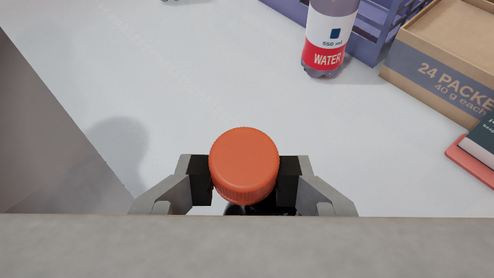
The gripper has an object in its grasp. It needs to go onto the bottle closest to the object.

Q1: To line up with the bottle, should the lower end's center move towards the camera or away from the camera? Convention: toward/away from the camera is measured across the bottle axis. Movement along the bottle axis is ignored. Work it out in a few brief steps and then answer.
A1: Lower end at (244, 173), bottle at (272, 191)
Gap along the axis ≈ 7.8 mm
Pushed straight on, it lands at (244, 180)
Its miss has a component of 11.0 px away from the camera
Scale that way ≈ 1.9 px/mm
Offset = 11.0 / 1.9 = 5.8 mm
So: Towards
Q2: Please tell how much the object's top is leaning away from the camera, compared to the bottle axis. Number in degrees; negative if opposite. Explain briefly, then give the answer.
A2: If it were straight, the object would be seen about 27° from end-on
It's seen about 18° from end-on
Its top leans 27 - 18 = 9° towards the camera, so its lower end points away from the camera
So: -9
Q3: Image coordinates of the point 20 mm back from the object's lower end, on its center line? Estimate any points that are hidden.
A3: (243, 158)
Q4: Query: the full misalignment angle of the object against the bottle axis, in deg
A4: 9°
